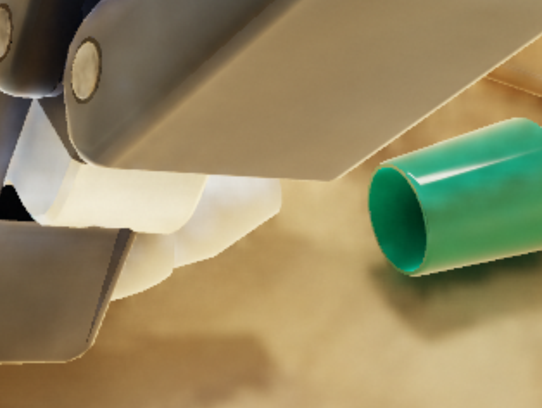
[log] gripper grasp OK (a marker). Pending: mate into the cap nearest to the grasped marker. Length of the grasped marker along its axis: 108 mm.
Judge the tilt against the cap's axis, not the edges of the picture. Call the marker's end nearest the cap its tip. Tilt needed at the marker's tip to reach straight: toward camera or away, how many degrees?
Away, 2°

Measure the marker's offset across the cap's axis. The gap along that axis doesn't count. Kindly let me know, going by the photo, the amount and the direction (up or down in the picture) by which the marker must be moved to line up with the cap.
Down, 9 mm

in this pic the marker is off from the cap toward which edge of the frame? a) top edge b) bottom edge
a

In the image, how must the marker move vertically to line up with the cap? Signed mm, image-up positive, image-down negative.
-9 mm

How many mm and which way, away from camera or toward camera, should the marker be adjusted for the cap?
2 mm away from the camera.

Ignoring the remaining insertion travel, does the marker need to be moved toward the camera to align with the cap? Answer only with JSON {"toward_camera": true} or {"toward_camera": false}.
{"toward_camera": false}

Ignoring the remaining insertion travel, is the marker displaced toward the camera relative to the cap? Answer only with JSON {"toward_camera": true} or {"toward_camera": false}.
{"toward_camera": true}
